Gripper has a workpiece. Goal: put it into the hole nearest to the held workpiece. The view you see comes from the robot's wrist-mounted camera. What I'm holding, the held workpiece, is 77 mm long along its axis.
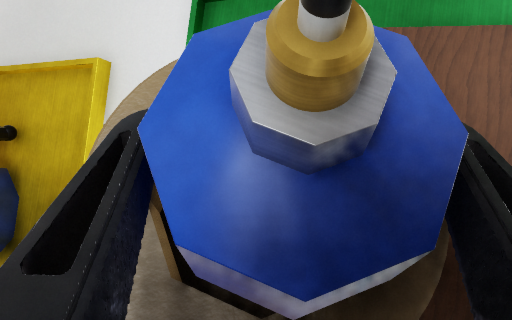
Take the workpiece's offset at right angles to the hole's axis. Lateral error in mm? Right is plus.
7.9 mm

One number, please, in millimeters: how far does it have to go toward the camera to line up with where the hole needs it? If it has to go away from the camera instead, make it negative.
-0.8 mm

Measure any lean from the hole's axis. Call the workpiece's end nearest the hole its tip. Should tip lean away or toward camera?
away

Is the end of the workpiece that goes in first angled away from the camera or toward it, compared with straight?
toward
